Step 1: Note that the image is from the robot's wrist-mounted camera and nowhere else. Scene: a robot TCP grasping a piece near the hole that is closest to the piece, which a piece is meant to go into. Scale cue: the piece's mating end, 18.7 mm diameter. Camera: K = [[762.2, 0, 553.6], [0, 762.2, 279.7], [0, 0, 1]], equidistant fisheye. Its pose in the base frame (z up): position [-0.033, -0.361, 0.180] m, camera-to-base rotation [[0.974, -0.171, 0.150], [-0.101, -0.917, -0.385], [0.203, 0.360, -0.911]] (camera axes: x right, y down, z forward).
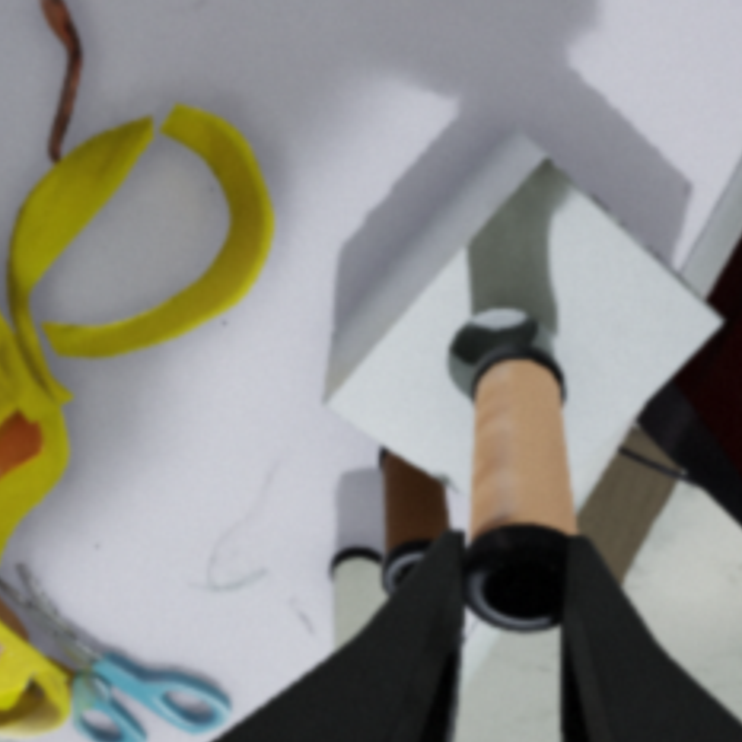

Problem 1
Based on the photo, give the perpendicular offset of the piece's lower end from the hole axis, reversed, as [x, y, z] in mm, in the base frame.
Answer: [-1.8, 0.0, 0.0]
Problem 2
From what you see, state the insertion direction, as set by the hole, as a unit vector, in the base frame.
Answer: [0.00, 0.00, -1.00]
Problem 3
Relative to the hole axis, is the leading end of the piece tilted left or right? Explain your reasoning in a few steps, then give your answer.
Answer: Leading end at (518, 383)
50 mm back along its center line: (514, 557)
If it were straight, that would be at (575, 548)
The difference has a component of 60.8 px left
At about 6.94 px/mm, that's 60.8 / 6.94 = 8.8 mm
Its rear end leans asin(8.8 / 50) = 10° that way, so its leading end points right
Answer: right
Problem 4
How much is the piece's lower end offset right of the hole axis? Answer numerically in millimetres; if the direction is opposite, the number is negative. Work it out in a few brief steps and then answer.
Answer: Leading end at (518, 383), hole at (501, 359)
Gap along the axis ≈ 11.5 mm
Pushed straight in, it lands at (509, 357)
Its miss has a component of 8.3 px right
Scale that way ≈ 4.71 px/mm
Offset = 8.3 / 4.71 = 1.8 mm
Answer: 1.8
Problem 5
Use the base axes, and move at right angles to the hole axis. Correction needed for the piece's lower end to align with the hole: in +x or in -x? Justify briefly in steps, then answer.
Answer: Move right ≈ -1.8 mm, along [0.99, 0.15, 0.00]
Move away from the camera ≈ -0.2 mm, along [0.15, -0.99, 0.00]
x: -1.8 × 0.99 + -0.2 × 0.15 = -1.8 mm
Answer: -x
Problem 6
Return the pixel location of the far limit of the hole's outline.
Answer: (515, 403)
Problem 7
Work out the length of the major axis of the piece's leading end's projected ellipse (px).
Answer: 93 px
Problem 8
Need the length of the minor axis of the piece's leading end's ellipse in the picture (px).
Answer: 80 px
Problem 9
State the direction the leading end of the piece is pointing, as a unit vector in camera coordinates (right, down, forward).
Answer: [-0.03, -0.39, 0.92]
